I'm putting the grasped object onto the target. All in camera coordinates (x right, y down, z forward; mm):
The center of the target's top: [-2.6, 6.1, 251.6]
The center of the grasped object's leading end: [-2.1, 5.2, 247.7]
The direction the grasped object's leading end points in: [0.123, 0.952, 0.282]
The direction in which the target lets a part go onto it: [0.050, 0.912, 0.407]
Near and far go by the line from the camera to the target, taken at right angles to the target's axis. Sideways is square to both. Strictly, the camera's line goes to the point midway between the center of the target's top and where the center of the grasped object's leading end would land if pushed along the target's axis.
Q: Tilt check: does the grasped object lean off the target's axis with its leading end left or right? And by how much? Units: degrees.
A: 4.0 degrees right
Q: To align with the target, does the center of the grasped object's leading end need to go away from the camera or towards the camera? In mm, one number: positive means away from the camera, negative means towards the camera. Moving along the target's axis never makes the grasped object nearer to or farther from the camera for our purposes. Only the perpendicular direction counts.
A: 3
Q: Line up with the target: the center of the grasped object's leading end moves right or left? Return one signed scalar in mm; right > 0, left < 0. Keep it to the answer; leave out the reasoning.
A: -1
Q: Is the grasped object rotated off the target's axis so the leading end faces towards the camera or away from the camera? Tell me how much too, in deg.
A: 7.6 degrees towards
